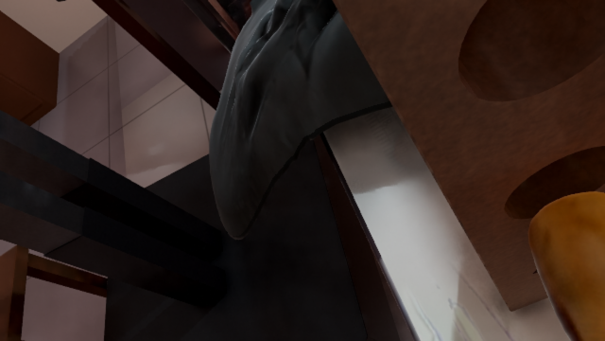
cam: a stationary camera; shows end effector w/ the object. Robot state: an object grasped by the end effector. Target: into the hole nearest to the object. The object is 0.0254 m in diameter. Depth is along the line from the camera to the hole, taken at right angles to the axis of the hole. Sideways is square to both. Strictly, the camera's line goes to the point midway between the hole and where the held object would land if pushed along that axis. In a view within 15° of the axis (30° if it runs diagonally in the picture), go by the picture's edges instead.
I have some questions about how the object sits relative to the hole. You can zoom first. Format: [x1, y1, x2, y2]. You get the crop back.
[385, 121, 605, 341]
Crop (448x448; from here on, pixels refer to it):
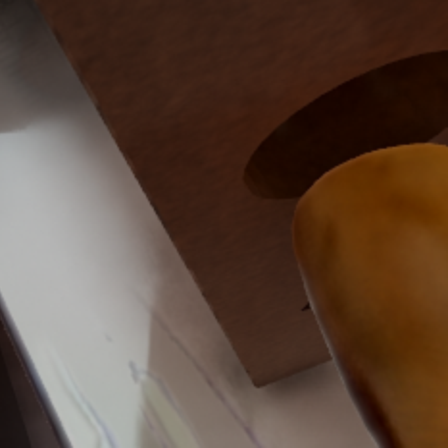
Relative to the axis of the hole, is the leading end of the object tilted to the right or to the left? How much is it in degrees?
right, 11 degrees
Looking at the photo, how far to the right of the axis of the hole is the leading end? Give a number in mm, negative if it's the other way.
-0.7
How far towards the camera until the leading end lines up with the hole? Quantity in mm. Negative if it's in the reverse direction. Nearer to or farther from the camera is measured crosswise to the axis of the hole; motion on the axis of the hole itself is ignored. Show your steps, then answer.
Leading end at (377, 166), hole at (361, 131)
Gap along the axis ≈ 4.0 mm
Pushed straight in, it lands at (359, 140)
Its miss has a component of 7.1 px further from the camera
Scale that way ≈ 3.03 px/mm
Offset = 7.1 / 3.03 = 2.3 mm
Answer: 2.3
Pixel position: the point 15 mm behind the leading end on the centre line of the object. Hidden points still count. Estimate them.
(426, 279)
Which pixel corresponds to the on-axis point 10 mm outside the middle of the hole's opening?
(409, 198)
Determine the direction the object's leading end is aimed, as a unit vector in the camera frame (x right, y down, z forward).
[-0.06, -0.84, 0.53]
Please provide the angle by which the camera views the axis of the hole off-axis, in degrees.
68 degrees
